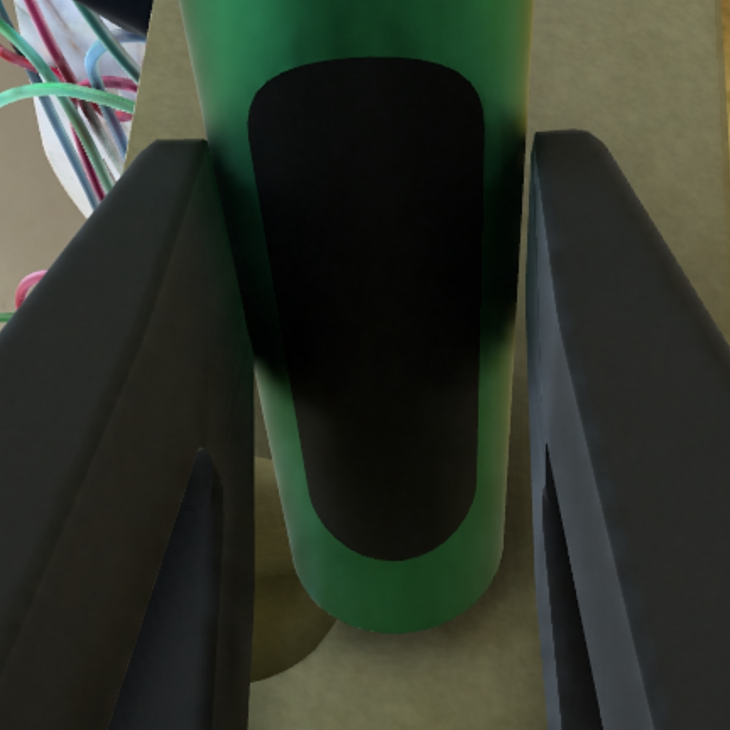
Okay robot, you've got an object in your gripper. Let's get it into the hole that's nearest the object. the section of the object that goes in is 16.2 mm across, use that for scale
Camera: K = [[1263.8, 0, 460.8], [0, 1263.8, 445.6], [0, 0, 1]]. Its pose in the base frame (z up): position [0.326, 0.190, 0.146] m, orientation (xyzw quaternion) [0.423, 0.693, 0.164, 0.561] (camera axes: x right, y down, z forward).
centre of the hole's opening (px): (233, 566)
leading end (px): (398, 544)
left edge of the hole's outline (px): (114, 601)
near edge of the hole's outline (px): (262, 679)
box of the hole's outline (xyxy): [112, 456, 352, 684]
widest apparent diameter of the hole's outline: 244 px
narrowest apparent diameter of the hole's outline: 224 px
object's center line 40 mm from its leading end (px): (368, 129)
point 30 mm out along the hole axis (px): (152, 398)
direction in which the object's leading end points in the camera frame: [0.00, 0.59, 0.81]
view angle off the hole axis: 21°
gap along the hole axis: 3.1 mm
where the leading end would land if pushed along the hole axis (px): (399, 557)

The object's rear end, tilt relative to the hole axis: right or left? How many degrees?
right, 3°

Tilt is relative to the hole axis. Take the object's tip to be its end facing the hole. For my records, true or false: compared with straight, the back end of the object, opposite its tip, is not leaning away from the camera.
False

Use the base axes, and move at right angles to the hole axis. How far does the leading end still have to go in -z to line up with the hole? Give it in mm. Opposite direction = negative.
-8.9

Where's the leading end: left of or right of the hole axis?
right

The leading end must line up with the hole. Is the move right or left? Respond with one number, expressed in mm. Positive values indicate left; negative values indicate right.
12.6

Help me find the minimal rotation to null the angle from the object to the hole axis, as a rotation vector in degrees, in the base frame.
[0, 9, -8]

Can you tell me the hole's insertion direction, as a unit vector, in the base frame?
[1.00, 0.00, 0.00]

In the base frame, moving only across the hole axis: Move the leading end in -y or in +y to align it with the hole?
-y

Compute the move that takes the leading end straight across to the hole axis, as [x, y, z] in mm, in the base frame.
[0.0, -9.4, 8.9]
